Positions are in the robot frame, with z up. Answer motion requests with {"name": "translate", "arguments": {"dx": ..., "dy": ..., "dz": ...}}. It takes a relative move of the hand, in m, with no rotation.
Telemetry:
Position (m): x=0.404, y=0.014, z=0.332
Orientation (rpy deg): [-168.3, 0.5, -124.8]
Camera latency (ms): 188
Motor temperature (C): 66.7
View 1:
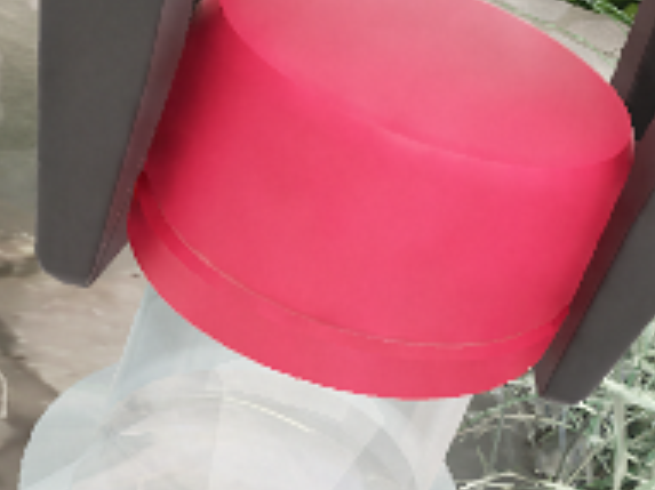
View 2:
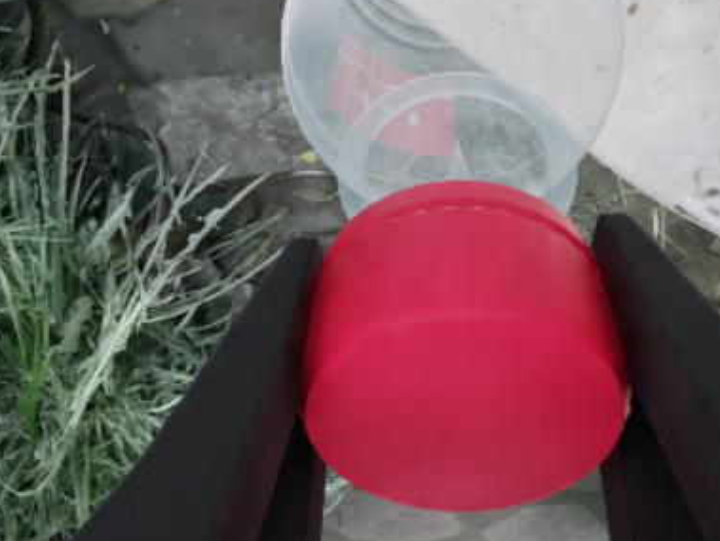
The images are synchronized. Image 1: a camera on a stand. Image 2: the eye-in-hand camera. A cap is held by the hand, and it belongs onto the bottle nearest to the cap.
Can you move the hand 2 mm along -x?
{"name": "translate", "arguments": {"dx": -0.002, "dy": 0.000, "dz": 0.000}}

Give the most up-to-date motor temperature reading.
66.7 C
